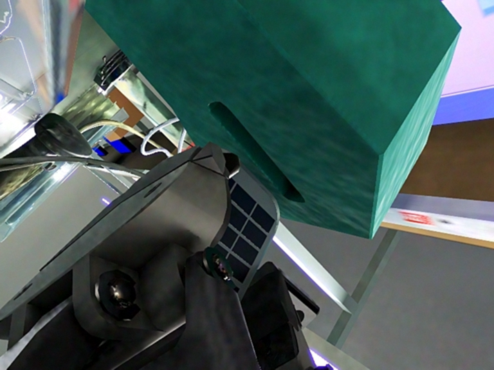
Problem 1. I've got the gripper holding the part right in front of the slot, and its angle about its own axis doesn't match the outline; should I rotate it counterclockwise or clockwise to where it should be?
Rotate it 5° counterclockwise.

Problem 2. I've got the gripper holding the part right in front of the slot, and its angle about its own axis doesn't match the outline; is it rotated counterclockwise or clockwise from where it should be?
It's rotated 5° clockwise from where it should be.

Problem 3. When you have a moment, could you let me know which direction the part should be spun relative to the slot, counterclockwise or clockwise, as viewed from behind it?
Counterclockwise

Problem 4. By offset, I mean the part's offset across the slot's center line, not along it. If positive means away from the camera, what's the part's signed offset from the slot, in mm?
+18.8 mm

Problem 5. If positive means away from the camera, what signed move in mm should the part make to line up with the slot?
-18.8 mm

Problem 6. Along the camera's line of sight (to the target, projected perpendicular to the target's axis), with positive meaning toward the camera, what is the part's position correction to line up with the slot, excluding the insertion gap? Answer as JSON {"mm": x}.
{"mm": 18.8}

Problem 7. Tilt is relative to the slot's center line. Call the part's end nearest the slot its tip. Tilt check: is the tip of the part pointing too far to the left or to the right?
left

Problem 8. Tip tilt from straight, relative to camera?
4° away from the camera.

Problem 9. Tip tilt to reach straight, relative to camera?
4° toward the camera.
